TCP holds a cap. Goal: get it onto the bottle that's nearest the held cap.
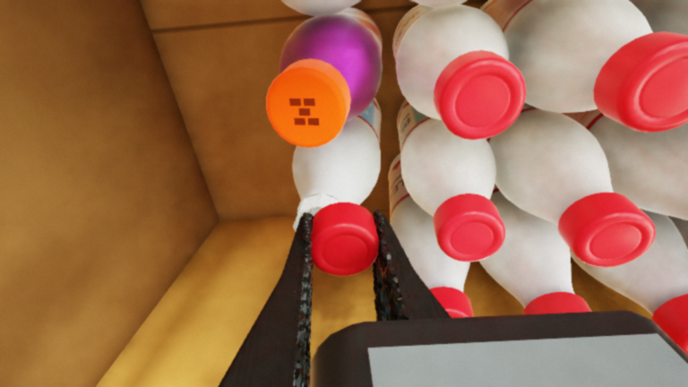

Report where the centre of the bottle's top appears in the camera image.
[319, 228]
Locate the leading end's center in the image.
[342, 229]
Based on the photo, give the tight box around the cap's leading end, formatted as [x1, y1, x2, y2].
[308, 202, 376, 254]
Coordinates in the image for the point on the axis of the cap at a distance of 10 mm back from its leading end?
[344, 245]
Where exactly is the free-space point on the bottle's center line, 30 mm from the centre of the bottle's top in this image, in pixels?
[305, 278]
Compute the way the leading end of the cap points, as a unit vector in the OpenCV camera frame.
[-0.07, -0.54, 0.84]
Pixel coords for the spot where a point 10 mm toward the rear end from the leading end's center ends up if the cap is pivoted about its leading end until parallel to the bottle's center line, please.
[340, 245]
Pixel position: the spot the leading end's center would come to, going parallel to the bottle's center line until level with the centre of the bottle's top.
[343, 225]
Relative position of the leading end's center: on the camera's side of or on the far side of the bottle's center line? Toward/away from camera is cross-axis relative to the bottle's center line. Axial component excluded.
camera's side
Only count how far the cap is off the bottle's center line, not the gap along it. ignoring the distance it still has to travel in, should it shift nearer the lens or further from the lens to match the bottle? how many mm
further from the lens, 4.7 mm
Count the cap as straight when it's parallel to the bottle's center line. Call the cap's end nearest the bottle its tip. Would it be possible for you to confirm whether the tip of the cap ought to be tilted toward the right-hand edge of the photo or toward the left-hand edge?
It ought to be tilted toward the right-hand edge.
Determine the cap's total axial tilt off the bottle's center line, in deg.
9.7
